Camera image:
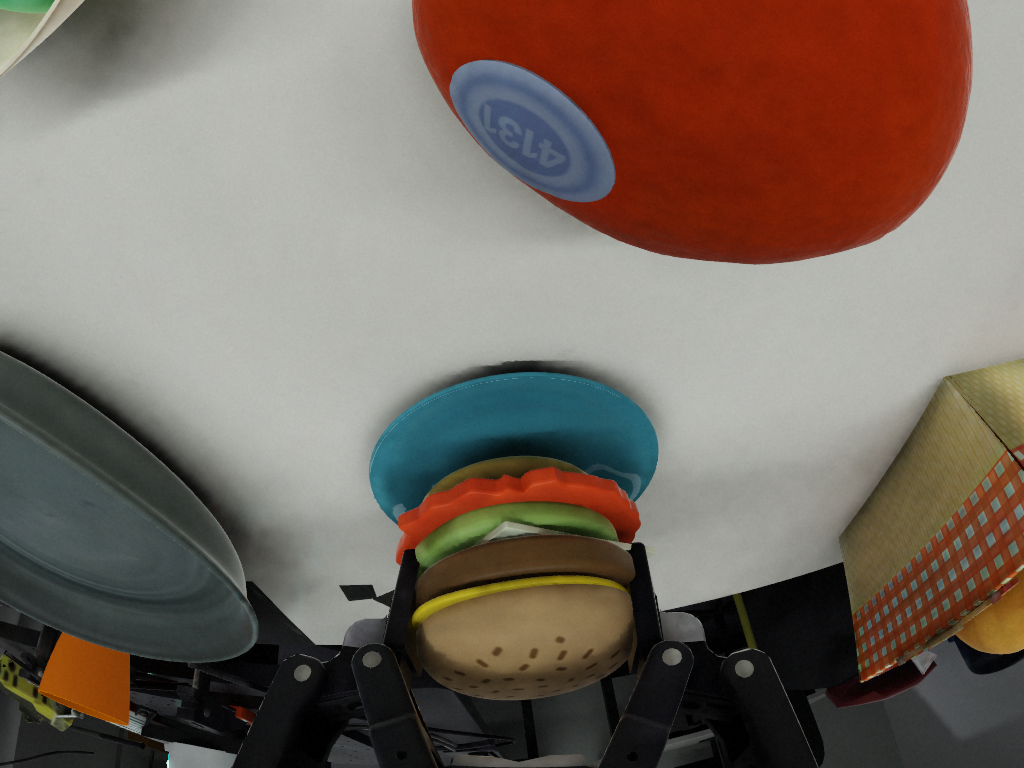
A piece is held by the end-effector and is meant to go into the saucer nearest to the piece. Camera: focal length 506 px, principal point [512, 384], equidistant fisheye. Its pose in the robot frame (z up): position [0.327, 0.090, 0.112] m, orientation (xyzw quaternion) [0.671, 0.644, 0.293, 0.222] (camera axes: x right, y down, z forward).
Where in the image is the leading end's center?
[510, 504]
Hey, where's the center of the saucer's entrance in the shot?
[519, 483]
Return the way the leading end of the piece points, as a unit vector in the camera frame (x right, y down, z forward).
[-0.10, -0.69, 0.72]
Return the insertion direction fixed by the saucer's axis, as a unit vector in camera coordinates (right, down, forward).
[-0.11, -0.68, 0.73]
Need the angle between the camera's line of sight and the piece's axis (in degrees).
58
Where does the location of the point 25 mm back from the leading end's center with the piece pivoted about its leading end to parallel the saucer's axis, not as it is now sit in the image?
[518, 568]
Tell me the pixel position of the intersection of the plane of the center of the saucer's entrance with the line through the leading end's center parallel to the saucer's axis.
[509, 497]
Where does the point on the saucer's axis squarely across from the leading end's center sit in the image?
[520, 490]
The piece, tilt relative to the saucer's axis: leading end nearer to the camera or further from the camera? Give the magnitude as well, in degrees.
1 deg nearer
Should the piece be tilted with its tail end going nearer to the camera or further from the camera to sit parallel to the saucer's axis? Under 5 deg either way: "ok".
ok
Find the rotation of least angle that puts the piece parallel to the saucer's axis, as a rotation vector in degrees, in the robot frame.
[0, -1, 0]
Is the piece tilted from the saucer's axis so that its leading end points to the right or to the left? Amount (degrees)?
0 deg
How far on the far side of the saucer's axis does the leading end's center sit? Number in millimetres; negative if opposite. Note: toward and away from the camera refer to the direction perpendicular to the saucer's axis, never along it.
7.7
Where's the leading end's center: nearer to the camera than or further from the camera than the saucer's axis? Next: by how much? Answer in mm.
7.7 mm further
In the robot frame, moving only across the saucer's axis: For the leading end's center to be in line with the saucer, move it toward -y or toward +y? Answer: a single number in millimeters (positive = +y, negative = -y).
3.5
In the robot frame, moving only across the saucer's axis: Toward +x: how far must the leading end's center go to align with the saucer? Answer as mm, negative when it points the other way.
-8.1
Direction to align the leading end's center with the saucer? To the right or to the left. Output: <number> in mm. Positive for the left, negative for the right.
-4.2
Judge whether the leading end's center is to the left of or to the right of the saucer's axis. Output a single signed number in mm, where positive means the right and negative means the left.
-4.2
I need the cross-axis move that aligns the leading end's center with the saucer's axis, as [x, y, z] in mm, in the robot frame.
[-8.1, 3.5, 0.0]
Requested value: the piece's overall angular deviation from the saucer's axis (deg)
1
